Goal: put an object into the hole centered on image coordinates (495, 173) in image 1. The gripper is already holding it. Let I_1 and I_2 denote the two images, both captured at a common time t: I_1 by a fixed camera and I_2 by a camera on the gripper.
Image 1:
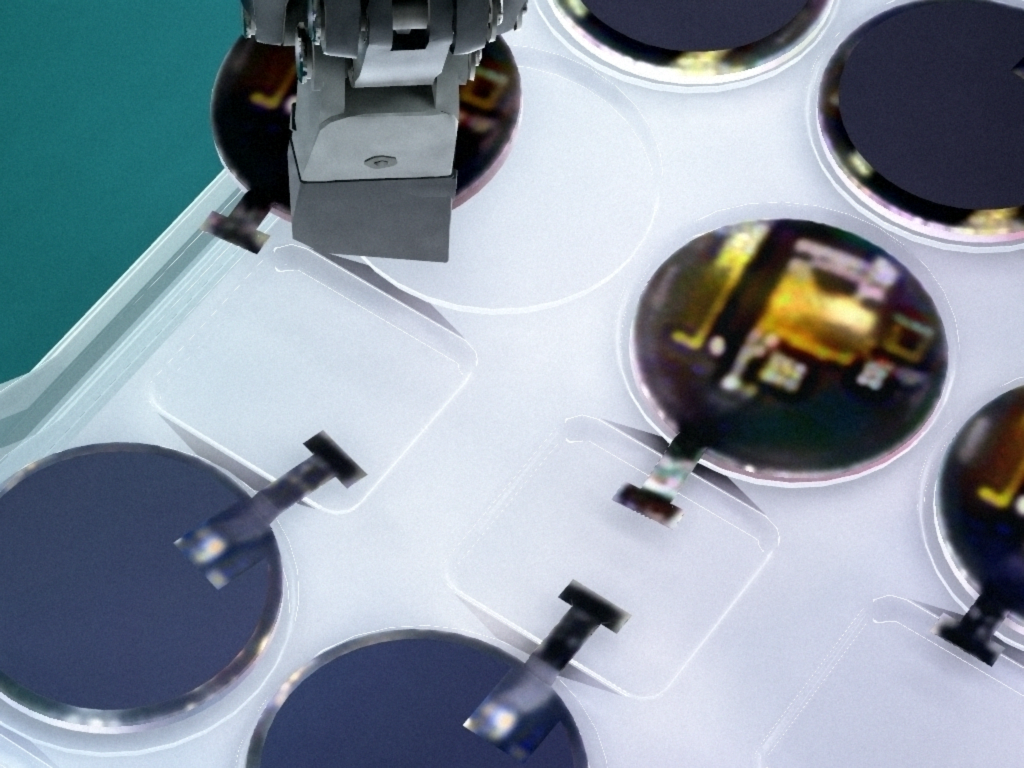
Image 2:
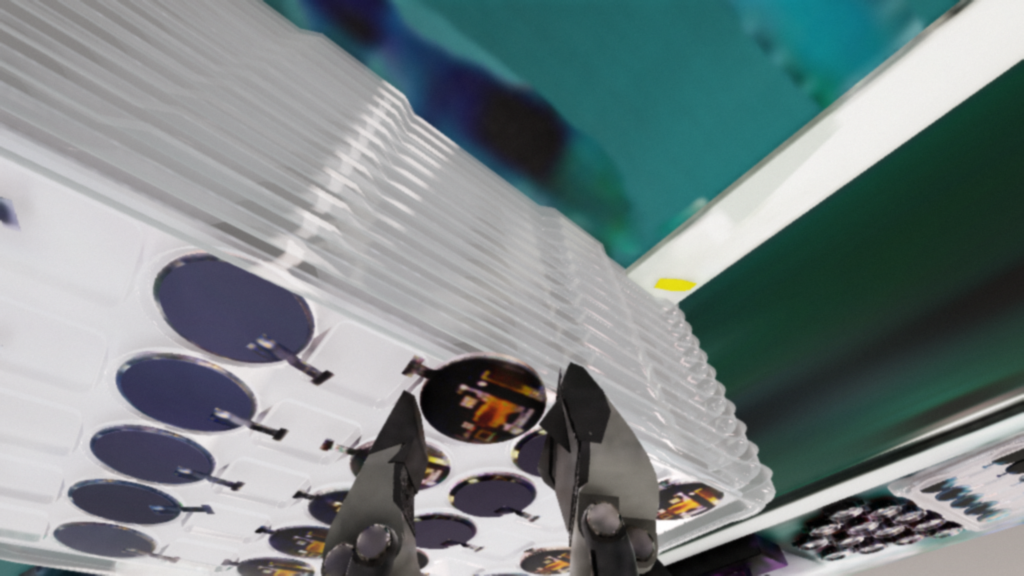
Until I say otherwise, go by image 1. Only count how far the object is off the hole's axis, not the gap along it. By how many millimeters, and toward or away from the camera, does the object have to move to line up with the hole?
5.6 mm toward the camera.

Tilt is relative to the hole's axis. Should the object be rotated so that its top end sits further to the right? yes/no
yes

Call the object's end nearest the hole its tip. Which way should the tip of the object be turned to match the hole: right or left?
Left

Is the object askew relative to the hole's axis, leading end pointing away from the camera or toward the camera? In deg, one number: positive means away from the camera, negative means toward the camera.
1

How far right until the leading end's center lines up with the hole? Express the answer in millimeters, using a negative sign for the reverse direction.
19.1

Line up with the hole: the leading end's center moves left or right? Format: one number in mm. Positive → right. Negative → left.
19.1
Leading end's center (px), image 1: (367, 111)
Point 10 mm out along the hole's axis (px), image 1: (497, 130)
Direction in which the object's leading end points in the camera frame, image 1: [0.05, 0.56, 0.83]
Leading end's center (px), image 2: (483, 397)
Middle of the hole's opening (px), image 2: (467, 413)
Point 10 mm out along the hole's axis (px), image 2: (466, 435)
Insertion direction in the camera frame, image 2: [-0.05, -0.63, 0.78]
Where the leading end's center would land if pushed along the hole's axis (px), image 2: (483, 383)
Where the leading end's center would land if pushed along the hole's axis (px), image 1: (366, 139)

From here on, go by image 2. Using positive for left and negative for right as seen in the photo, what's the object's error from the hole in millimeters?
-6.1 mm
